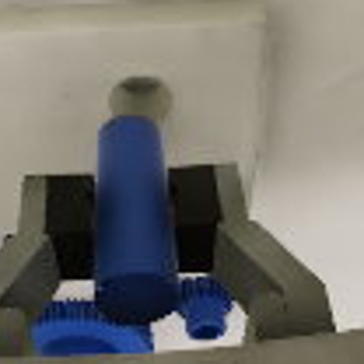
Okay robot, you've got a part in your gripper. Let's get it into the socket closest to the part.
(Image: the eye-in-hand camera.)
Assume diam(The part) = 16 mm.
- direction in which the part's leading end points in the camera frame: [0.01, -0.47, 0.88]
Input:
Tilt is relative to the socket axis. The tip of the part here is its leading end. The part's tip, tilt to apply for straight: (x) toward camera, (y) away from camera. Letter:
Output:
x
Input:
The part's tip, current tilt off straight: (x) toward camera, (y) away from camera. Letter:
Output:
y
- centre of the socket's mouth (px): (140, 101)
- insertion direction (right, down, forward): [0.02, -0.56, 0.83]
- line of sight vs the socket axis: 40.3°
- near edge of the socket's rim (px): (140, 76)
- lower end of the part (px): (129, 140)
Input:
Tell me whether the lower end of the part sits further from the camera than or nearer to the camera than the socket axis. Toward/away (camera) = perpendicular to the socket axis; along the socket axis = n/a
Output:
nearer
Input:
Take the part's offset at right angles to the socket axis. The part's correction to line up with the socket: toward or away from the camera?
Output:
Away
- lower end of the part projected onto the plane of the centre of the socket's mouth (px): (128, 89)
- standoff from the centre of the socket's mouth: 19.3 mm
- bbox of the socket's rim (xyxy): [109, 76, 172, 125]
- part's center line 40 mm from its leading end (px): (135, 266)
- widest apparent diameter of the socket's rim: 64 px
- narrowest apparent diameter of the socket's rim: 48 px
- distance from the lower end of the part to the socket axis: 5.4 mm
